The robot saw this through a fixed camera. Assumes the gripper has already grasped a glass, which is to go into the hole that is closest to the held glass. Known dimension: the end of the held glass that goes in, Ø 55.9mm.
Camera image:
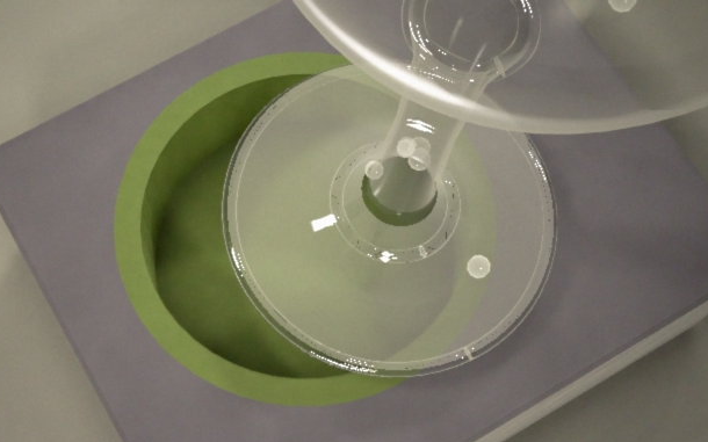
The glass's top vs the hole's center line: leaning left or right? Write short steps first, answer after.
Lower end at (390, 214)
50 mm back along its center line: (445, 75)
If it were straight, that would be at (422, 56)
The difference has a component of 25.0 px right
At about 8.24 px/mm, that's 25.0 / 8.24 = 3.0 mm
Its top leans asin(3.0 / 50) = 3° that way, so its lower end points left
Final answer: right
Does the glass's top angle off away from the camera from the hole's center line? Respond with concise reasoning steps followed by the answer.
Lower end at (390, 214)
50 mm back along its center line: (445, 75)
If it were straight, that would be at (422, 56)
The difference has a component of 16.9 px towards the camera
At about 7.16 px/mm, that's 16.9 / 7.16 = 2.4 mm
Its top leans asin(2.4 / 50) = 3° that way, so its lower end points away from the camera
Final answer: no
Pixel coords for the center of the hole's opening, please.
(304, 218)
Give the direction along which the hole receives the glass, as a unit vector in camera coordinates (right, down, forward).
[0.02, 0.33, 0.94]
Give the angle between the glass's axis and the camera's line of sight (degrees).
21
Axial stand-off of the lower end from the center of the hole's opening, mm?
4.7 mm
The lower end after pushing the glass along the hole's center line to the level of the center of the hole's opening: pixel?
(388, 224)
